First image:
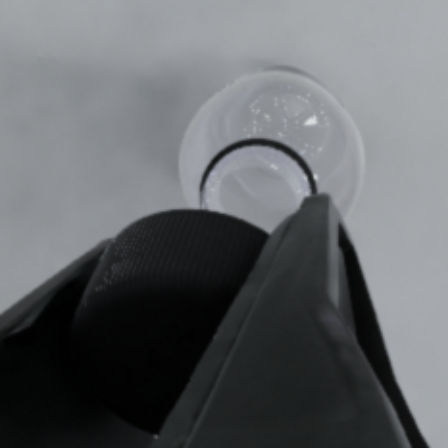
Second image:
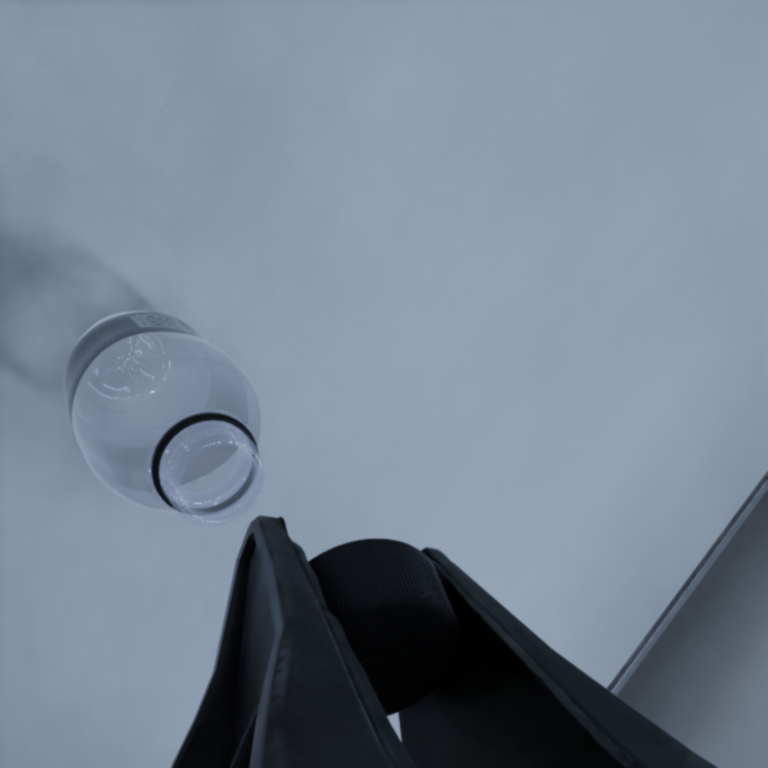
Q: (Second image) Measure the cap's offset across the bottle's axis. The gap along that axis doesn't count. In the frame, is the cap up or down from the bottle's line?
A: It's up from the line in the frame.

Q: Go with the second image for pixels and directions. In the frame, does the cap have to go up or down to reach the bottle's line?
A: It has to go down in the frame.

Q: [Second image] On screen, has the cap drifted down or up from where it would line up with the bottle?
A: Up

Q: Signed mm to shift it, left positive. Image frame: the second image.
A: 4.1 mm

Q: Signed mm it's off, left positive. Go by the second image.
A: -4.1 mm

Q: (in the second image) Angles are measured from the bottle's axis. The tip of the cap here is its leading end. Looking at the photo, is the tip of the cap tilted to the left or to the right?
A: To the right.

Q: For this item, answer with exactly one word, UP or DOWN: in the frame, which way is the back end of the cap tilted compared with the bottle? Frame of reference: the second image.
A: DOWN
